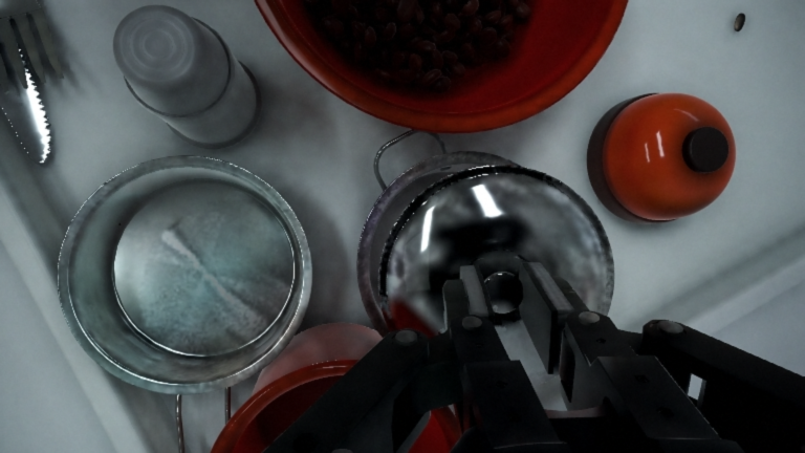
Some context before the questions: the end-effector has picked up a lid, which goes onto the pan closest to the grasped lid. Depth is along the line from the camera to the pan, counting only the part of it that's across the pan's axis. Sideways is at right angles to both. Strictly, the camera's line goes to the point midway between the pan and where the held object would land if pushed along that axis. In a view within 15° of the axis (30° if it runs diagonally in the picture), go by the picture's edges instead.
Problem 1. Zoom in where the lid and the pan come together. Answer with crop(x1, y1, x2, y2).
crop(220, 33, 640, 453)
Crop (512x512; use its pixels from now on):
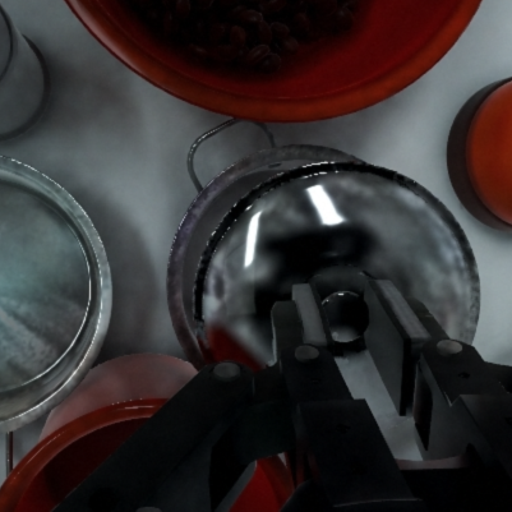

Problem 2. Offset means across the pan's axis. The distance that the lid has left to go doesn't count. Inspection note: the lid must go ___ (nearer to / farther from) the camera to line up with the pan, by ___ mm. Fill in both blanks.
Nearer to, 4 mm

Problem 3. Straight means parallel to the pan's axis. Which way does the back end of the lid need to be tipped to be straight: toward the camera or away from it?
The back end needs to be tipped away from the camera.

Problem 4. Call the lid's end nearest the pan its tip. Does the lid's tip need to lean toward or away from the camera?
It needs to lean toward the camera.

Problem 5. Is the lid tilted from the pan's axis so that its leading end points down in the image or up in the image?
up

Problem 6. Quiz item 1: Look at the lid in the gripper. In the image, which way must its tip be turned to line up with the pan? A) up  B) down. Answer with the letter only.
B

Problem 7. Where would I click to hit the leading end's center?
(335, 305)

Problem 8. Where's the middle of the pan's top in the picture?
(304, 282)

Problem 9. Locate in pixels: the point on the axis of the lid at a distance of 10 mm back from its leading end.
(342, 314)

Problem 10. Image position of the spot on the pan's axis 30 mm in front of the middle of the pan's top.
(334, 292)

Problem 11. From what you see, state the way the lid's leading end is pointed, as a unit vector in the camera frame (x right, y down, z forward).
[0.00, -0.15, 0.99]

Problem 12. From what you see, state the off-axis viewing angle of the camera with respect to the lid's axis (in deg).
20

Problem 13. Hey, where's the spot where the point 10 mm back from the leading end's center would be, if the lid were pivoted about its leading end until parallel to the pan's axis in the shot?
(348, 310)

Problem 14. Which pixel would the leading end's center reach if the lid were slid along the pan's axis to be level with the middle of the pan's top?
(310, 295)
